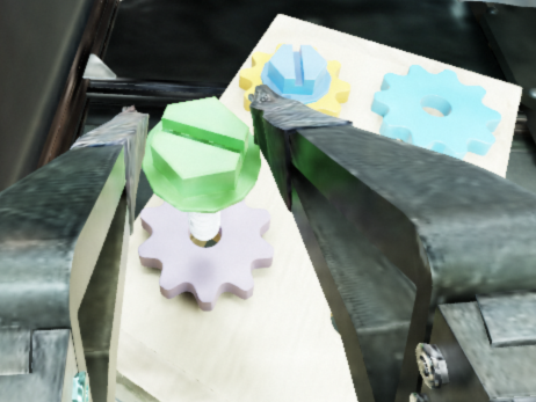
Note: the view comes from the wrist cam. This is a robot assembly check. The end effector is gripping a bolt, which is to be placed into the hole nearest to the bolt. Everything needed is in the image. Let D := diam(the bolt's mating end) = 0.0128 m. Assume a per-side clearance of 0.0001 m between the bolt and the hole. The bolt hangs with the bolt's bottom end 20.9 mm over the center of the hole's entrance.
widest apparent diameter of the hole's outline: 34 px
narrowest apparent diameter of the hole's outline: 31 px

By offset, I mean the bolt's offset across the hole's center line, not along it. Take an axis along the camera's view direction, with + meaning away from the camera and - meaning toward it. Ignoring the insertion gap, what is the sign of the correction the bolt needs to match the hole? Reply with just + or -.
+

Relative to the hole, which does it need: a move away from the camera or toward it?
away
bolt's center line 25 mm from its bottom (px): [202, 194]
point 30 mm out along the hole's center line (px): [204, 189]
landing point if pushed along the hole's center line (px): [204, 253]
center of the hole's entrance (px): [204, 231]
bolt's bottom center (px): [204, 225]

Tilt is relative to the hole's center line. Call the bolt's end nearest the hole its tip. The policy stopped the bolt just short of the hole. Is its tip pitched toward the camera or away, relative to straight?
Its tip is pitched away from the camera.

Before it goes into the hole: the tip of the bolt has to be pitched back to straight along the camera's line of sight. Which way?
Toward the lens
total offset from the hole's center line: 0.0089 m
